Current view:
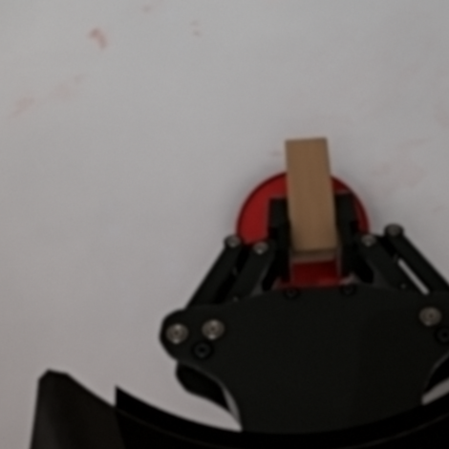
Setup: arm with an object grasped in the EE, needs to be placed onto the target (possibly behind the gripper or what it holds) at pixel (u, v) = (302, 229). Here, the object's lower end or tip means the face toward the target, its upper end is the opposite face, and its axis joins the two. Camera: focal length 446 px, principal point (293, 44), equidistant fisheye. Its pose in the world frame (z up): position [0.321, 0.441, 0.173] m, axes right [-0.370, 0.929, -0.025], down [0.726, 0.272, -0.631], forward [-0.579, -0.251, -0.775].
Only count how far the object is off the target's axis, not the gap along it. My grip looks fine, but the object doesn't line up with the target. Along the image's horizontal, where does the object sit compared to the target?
To the right of it.
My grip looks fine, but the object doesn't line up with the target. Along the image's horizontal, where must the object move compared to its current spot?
To the left of it.
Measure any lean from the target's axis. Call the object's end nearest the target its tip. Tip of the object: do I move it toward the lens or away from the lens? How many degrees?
Toward the lens, 3°
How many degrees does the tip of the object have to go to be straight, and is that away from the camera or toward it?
3°, toward the camera
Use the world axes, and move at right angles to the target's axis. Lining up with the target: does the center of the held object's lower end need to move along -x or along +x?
+x
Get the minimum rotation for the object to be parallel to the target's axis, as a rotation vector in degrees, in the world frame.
[1, -3, 0]
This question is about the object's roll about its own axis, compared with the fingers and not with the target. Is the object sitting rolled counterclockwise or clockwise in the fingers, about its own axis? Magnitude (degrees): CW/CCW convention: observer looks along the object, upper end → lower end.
Counterclockwise, 1 degree
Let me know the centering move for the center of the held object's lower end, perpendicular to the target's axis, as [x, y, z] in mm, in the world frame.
[3.6, -2.0, 0.0]
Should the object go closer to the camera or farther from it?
Closer
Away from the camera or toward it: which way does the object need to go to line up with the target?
toward
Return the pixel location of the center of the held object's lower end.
(309, 211)
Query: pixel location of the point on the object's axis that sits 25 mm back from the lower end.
(310, 195)
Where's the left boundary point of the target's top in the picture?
(235, 227)
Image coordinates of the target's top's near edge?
(302, 294)
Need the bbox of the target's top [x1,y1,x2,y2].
[235, 168, 369, 294]
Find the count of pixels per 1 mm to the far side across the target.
2.0
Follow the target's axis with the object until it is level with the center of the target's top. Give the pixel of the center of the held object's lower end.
(309, 223)
